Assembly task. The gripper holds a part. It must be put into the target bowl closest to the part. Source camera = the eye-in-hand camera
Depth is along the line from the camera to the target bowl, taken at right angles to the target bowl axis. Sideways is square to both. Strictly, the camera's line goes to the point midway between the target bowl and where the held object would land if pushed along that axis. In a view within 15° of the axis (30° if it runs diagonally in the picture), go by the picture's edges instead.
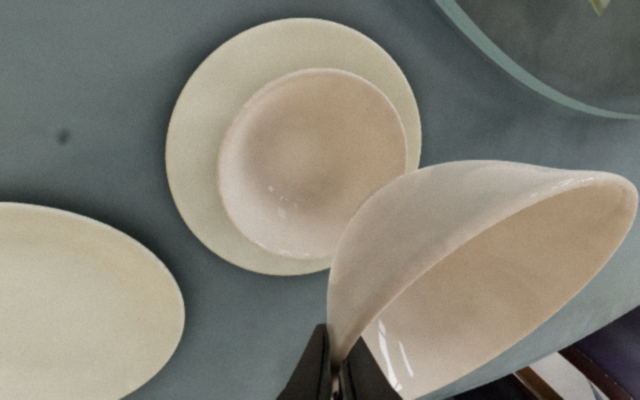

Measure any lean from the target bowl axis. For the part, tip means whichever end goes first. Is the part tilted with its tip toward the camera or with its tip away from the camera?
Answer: It's tilted 10° with its tip toward the camera.
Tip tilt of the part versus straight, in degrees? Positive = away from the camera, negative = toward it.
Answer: -10°
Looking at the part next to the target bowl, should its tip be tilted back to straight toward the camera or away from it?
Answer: Its tip should be tilted back away from the camera.
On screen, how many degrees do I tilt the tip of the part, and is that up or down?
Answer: 7°, down
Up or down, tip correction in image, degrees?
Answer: Down 7°
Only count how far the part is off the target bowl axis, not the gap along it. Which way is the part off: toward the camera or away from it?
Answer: Away from the camera, 22.6 mm.
